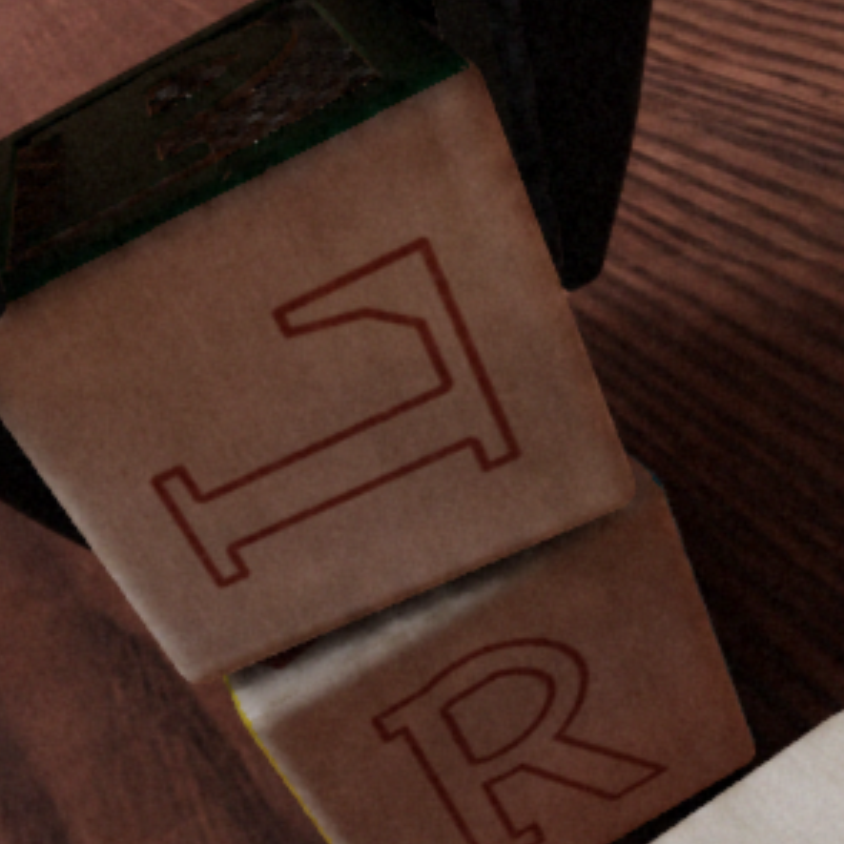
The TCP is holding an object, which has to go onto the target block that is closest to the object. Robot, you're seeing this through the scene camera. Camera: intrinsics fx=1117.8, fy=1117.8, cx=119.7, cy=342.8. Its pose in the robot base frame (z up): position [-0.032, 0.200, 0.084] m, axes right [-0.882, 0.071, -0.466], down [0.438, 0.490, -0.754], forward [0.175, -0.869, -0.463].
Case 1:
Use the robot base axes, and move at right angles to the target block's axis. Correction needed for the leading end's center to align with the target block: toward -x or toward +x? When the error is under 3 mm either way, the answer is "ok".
ok
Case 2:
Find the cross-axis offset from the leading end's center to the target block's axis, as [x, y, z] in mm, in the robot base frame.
[0.2, 0.2, 0.0]
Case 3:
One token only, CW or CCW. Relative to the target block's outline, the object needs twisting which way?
CCW
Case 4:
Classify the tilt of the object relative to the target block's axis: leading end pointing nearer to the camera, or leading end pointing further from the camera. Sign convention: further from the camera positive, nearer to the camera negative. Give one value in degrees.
-2
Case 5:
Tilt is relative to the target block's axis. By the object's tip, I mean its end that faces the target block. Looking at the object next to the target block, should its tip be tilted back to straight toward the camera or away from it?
Its tip should be tilted back away from the camera.
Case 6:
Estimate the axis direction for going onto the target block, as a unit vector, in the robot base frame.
[0.00, 0.00, -1.00]
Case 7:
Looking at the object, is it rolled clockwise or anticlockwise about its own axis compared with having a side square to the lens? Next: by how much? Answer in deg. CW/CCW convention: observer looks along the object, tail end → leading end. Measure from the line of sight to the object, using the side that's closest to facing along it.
Clockwise, 3 degrees
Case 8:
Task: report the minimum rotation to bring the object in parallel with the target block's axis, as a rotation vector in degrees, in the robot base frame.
[-2, 0, 0]
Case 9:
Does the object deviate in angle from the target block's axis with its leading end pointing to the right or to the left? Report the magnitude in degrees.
0 degrees
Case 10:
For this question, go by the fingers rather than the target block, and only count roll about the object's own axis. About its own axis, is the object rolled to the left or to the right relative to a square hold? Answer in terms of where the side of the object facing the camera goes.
Left
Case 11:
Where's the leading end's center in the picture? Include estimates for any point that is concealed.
(354, 466)
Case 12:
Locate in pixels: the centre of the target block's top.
(354, 473)
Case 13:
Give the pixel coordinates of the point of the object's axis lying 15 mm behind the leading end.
(268, 304)
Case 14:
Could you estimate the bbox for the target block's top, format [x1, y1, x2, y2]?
[130, 290, 669, 725]
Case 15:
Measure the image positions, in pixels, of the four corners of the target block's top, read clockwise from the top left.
(130, 472), (436, 290), (669, 475), (240, 725)
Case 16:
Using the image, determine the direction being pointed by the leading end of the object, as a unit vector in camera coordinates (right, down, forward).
[0.47, 0.77, 0.44]
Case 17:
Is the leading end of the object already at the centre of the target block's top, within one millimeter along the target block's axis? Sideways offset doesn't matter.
Yes
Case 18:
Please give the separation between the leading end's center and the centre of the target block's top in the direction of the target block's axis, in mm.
0.4 mm
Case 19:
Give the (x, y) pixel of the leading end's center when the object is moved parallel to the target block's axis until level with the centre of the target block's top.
(356, 471)
